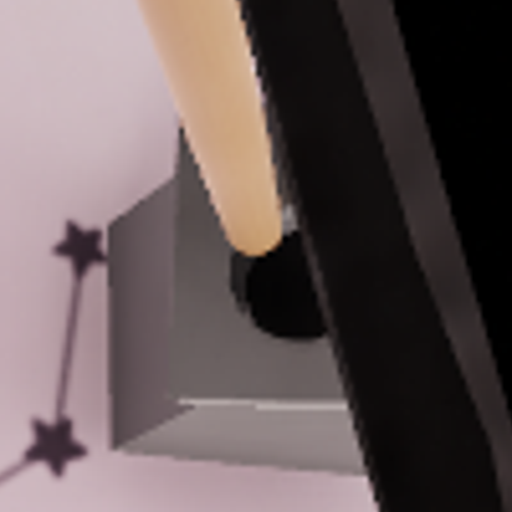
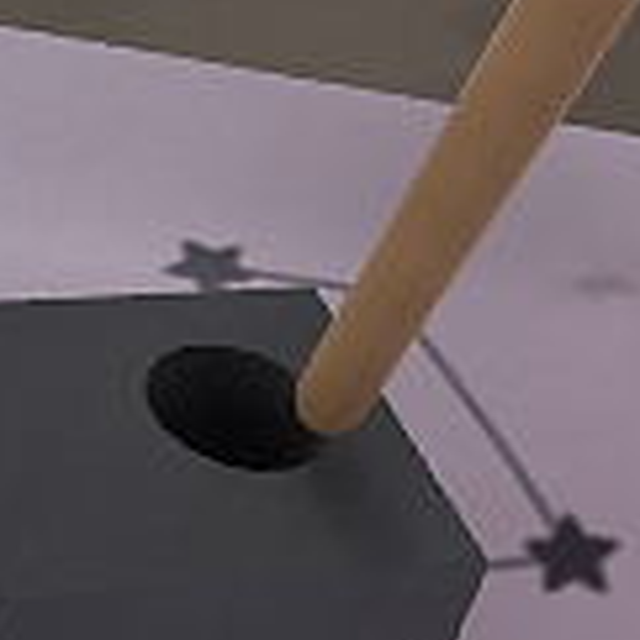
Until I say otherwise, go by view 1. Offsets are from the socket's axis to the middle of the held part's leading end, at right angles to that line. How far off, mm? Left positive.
3.2 mm
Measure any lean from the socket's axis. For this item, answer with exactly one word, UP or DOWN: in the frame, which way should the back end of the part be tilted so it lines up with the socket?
DOWN
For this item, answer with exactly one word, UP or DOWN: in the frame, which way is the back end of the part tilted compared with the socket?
UP
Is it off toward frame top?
Yes
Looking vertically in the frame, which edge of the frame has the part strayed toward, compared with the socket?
The top edge
